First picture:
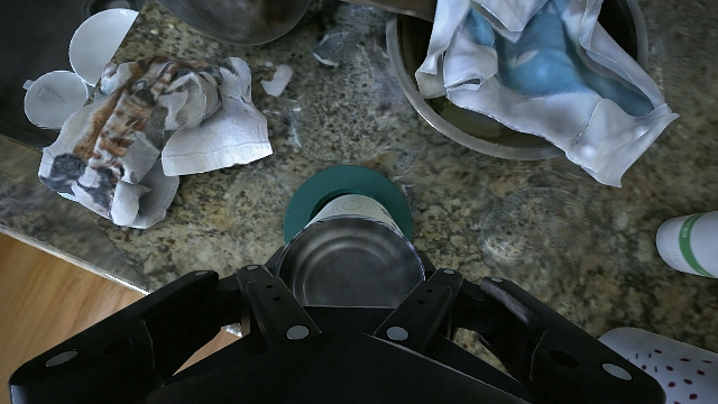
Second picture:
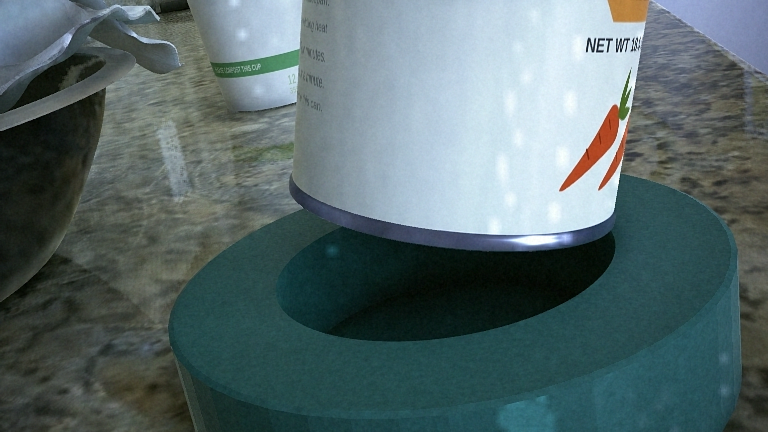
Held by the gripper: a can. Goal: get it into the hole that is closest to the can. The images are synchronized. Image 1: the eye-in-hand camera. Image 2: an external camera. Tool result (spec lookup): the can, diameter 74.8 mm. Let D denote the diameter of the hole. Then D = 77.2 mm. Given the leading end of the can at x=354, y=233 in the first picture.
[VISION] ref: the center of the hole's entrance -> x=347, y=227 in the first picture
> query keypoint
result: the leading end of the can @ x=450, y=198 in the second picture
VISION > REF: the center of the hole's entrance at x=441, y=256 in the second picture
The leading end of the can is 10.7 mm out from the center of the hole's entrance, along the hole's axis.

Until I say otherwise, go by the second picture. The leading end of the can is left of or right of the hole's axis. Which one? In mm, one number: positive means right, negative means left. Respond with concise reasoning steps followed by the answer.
Bottom at x=450, y=198, hole at x=441, y=256
Gap along the axis ≈ 10.7 mm
Pushed straight in, it lands at x=456, y=240
Its miss has a component of 17.6 px right
Scale that way ≈ 4.3 px/mm
Offset = 17.6 / 4.3 = 4.1 mm
So: +4.1
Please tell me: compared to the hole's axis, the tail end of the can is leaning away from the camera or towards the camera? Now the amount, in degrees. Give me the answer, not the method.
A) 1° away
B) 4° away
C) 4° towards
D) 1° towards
B
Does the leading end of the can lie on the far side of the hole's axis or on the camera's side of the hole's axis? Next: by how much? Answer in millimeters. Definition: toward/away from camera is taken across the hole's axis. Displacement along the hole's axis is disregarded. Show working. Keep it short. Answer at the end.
Bottom at x=450, y=198, hole at x=441, y=256
Gap along the axis ≈ 10.7 mm
Pushed straight in, it lands at x=456, y=240
Its miss has a component of 13.1 px away from the camera
Scale that way ≈ 1.67 px/mm
Offset = 13.1 / 1.67 = 7.8 mm
So: 7.8 mm to the far side
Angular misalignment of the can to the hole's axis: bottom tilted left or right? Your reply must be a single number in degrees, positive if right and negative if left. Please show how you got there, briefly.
Bottom at x=450, y=198
30 mm back along its center line: x=464, y=69
If it were straight, that would be at x=430, y=72
The difference has a component of 34.2 px right
At about 4.53 px/mm, that's 34.2 / 4.53 = 7.5 mm
Its tail end leans asin(7.5 / 30) = 14° that way, so its bottom points left
So: -14
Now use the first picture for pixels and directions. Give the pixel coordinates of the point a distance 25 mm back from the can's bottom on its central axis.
x=353, y=241
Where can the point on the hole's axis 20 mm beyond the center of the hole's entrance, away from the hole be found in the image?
x=347, y=226
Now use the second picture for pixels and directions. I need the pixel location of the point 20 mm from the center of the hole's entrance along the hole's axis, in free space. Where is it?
x=428, y=174
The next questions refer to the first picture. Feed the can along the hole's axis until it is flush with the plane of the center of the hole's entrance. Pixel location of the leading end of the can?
x=354, y=233
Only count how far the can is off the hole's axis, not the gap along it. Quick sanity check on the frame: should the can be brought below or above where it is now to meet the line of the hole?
Above
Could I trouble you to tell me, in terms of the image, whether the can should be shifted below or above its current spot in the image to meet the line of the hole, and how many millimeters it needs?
Above, 6.2 mm
